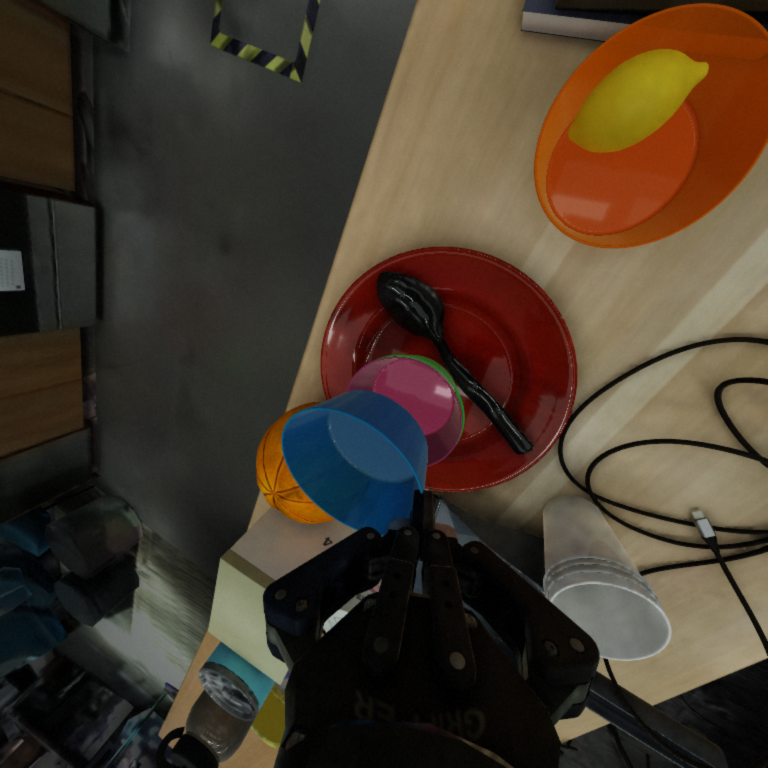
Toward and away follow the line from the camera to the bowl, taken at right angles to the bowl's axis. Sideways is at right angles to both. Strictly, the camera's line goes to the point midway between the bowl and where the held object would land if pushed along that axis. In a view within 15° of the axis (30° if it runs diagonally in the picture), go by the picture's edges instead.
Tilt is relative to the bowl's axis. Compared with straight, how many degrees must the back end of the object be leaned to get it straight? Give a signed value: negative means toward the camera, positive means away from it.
-11°

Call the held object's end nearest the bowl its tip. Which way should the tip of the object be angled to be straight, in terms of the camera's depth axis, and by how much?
Away from the camera, 11°

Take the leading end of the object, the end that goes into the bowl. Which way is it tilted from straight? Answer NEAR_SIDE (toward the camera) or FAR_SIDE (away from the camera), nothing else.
NEAR_SIDE

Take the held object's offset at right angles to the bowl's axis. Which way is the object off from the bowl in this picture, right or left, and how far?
Left, 5.8 mm

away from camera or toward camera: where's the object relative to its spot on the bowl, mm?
away from camera, 7.0 mm

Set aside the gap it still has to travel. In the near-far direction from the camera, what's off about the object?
It's too far from the camera.

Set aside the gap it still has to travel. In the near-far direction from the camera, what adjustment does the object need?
Move it nearer the camera.
